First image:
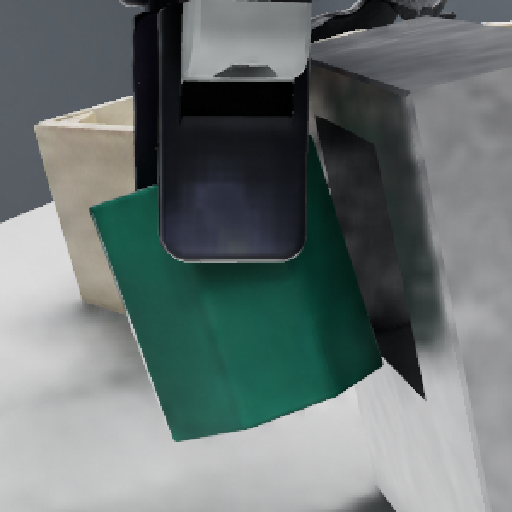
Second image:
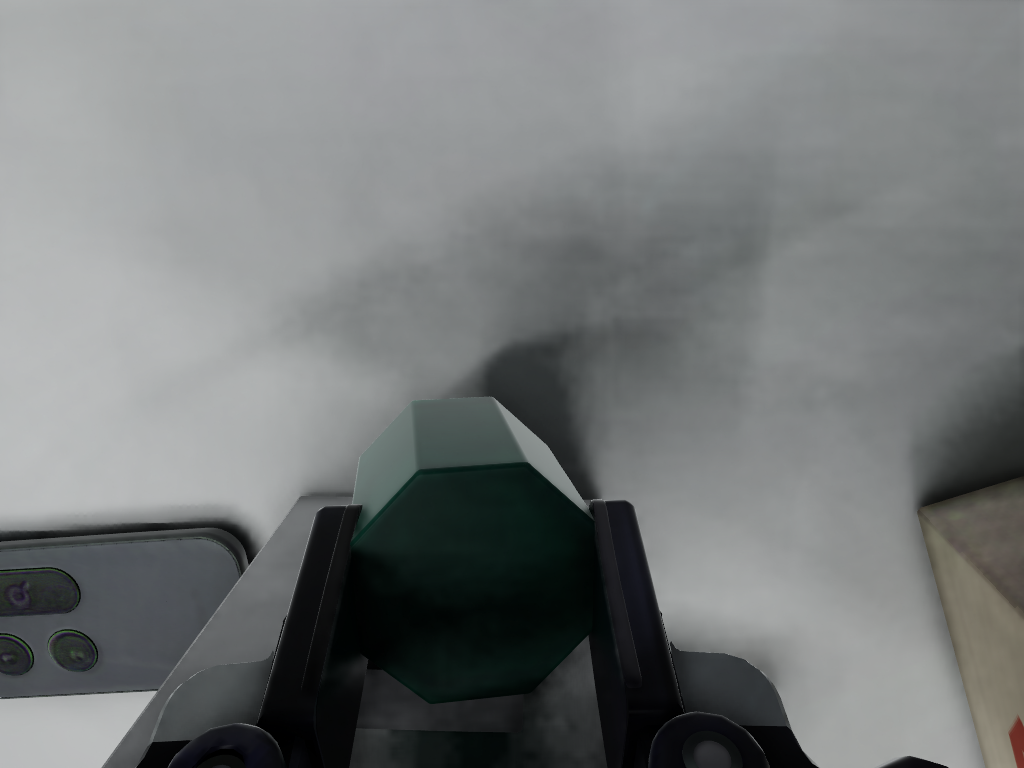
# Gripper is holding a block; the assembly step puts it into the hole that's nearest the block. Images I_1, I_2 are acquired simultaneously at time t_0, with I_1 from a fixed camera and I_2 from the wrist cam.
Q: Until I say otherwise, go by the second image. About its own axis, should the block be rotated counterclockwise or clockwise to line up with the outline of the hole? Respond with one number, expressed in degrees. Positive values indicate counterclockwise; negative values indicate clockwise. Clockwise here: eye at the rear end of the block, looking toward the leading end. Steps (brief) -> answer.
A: Across its leading end, its midline runs from (418, 632) to (520, 622)
Matched to the hole, that would run from (418, 626) to (520, 628)
So it's rolled about 11° counterclockwise
Final answer: -11
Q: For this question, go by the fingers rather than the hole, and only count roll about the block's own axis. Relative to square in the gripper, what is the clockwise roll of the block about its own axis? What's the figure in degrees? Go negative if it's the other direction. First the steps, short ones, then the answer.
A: Across its leading end, its midline runs from (418, 632) to (520, 622)
Square in the fingers, that would run from (418, 629) to (520, 625)
So it's rolled about 6° counterclockwise
Final answer: -6
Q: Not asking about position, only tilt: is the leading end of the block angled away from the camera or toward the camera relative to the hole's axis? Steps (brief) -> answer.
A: If it were straight, the block would be seen about 54° from end-on
It's seen about 58° from end-on
Its rear end leans 58 - 54 = 4° away from the camera, so its leading end points toward the camera
Final answer: Toward
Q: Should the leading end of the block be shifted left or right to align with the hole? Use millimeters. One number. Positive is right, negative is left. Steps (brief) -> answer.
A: Leading end at (469, 627), hole at (418, 642)
Gap along the axis ≈ 2.6 mm
Pushed straight in, it lands at (470, 640)
Its miss has a component of 51.4 px right
Scale that way ≈ 5.66 px/mm
Offset = 51.4 / 5.66 = 9.1 mm
Final answer: -9.1
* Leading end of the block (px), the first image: (339, 249)
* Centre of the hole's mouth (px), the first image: (367, 250)
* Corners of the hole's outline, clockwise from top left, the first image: (313, 113), (374, 143), (426, 402), (361, 335)
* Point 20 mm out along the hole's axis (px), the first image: (249, 282)
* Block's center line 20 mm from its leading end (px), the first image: (227, 287)
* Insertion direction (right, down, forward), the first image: [0.95, -0.26, 0.18]
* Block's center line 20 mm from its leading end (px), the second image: (465, 523)
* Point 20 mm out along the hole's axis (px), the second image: (413, 542)
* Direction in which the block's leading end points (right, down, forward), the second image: [0.02, 0.97, 0.25]
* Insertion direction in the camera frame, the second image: [0.01, 0.95, 0.30]
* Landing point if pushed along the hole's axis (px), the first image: (354, 245)
